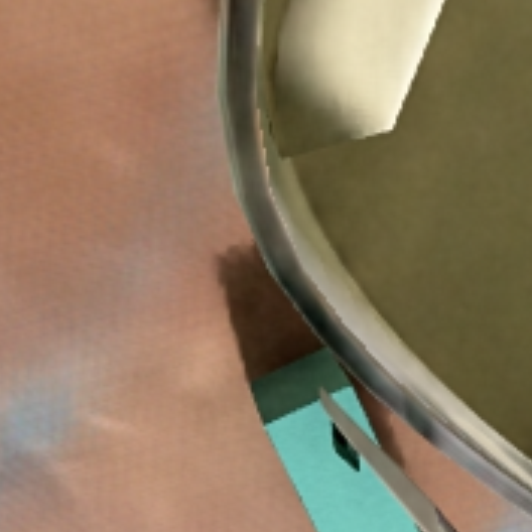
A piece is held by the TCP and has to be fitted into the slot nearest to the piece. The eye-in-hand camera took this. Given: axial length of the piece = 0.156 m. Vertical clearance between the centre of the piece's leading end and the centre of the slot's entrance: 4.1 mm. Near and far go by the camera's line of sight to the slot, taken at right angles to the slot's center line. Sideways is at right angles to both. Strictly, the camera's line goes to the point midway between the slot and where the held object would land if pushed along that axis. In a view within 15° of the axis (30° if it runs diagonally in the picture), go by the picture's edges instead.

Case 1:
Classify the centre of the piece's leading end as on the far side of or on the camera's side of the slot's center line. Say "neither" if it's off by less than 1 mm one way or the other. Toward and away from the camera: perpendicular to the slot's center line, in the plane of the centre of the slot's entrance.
camera's side
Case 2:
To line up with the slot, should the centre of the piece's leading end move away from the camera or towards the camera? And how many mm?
9.7 mm away
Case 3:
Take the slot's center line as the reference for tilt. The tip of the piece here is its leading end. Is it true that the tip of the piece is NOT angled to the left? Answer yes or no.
no
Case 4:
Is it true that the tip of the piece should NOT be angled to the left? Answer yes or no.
yes
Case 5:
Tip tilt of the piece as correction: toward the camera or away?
As correction, the tip should be tilted 4° toward the camera.
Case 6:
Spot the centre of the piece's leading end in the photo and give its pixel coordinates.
[326, 403]
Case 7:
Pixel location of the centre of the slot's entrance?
[345, 444]
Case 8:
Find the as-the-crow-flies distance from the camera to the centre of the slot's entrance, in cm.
24.8 cm
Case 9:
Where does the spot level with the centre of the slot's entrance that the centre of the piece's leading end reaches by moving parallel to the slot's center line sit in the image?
[323, 397]
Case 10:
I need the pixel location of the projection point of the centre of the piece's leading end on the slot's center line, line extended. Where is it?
[348, 451]
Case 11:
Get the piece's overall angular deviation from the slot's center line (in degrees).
4
